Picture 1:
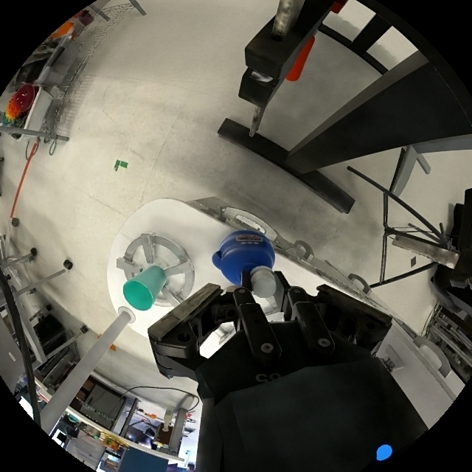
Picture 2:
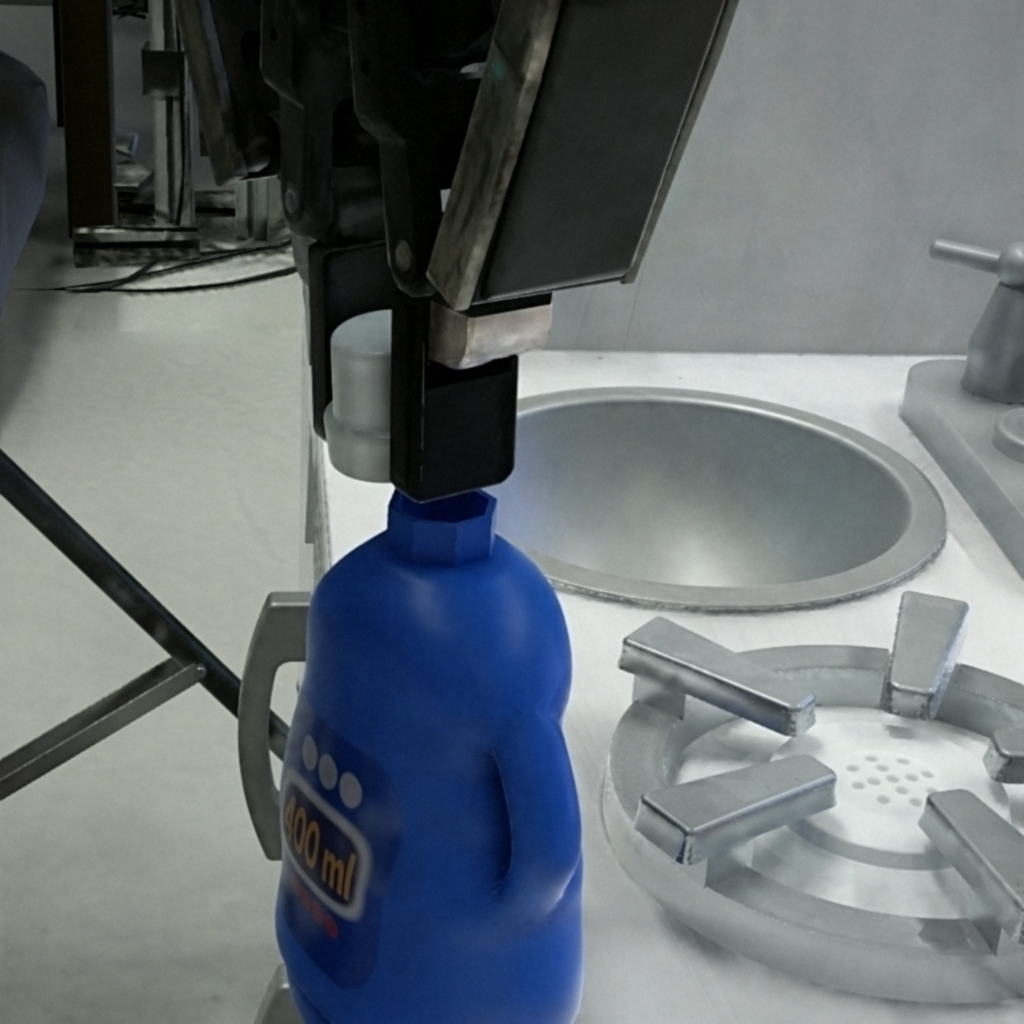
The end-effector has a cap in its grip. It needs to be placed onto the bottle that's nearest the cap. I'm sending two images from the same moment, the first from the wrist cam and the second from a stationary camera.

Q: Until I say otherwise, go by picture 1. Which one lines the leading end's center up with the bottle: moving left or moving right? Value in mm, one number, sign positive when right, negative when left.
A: -10.7
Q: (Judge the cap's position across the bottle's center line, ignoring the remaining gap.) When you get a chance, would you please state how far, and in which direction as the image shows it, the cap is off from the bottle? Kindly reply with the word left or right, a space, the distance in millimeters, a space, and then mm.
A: right 10.7 mm
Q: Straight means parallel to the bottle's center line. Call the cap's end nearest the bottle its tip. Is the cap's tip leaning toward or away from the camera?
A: It's leaning away from the camera.
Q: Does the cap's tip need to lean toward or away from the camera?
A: It needs to lean toward the camera.
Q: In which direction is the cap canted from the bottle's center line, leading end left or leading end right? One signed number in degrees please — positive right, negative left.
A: -2
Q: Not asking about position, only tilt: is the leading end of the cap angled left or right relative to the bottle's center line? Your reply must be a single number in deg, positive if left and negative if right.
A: 2
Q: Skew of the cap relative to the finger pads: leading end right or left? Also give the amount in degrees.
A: Right, 2°
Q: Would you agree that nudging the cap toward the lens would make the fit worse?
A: Yes
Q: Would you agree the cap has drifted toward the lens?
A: Yes
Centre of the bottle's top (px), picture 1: [249, 278]
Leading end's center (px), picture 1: [261, 278]
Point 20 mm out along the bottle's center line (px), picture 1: [250, 288]
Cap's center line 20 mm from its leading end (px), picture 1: [264, 286]
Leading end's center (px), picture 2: [399, 451]
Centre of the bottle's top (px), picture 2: [442, 501]
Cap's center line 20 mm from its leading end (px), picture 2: [388, 349]
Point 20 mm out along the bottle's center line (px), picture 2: [447, 396]
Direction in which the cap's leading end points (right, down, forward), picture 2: [0.07, 0.86, 0.50]
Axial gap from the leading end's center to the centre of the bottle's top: 6.3 mm
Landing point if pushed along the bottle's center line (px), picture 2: [397, 483]
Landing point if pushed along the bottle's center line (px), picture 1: [260, 275]
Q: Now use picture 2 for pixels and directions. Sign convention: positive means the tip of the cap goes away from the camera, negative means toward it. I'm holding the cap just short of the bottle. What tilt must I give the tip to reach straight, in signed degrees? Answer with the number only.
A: -5
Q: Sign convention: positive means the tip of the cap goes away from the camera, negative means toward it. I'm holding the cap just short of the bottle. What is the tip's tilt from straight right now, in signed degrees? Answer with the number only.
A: 5
